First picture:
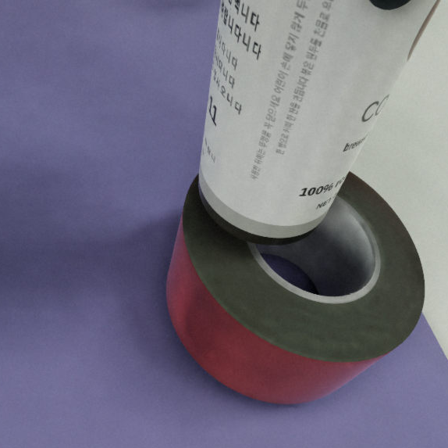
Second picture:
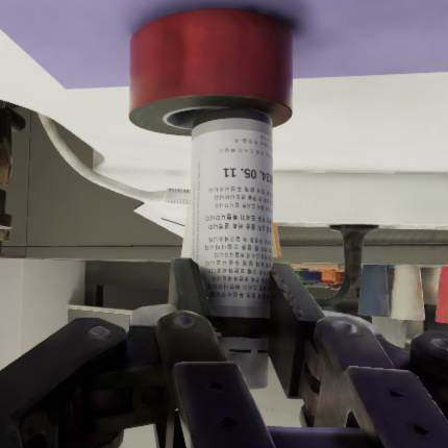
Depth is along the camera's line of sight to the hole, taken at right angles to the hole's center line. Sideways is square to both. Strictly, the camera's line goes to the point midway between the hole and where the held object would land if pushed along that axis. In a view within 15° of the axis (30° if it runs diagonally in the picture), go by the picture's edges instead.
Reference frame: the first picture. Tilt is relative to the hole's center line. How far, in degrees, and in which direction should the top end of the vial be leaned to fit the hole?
5° to the right
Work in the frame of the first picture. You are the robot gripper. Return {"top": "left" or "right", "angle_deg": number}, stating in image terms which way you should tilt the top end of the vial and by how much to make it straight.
{"top": "right", "angle_deg": 5}
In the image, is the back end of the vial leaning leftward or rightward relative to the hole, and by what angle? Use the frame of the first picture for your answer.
Leftward, 5°
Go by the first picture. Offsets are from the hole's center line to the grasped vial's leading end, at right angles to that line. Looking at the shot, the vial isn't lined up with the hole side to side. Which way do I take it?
Right
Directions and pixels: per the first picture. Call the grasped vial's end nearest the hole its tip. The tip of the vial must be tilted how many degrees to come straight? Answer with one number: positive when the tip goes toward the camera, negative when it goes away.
+4°
